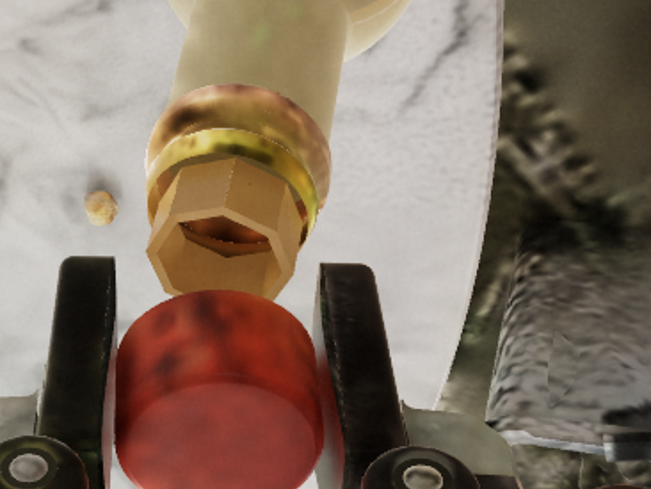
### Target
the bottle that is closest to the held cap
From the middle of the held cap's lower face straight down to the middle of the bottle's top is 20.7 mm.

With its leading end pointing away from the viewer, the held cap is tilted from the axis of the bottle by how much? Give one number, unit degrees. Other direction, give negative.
3
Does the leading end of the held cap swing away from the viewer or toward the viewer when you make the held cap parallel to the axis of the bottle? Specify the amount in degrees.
Toward, 3 degrees
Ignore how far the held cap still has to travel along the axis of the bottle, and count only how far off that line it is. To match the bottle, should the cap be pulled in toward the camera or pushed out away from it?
Pushed out
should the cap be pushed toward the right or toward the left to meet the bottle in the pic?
toward the left
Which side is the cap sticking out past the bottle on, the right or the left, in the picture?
right
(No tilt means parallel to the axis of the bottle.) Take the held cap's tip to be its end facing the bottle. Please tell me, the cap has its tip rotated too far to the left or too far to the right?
Too far to the left.
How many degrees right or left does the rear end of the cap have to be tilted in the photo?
11° left.
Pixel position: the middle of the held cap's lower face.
[215, 363]
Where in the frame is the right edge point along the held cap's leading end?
[316, 373]
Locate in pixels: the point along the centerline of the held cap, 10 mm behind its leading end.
[219, 424]
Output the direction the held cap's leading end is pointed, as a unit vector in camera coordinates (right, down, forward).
[0.03, -0.62, 0.78]
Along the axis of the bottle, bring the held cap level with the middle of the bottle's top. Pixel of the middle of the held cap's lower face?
[240, 250]
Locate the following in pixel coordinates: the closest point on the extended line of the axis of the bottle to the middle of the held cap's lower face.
[192, 375]
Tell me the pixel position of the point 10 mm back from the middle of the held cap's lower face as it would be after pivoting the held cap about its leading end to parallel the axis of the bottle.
[202, 425]
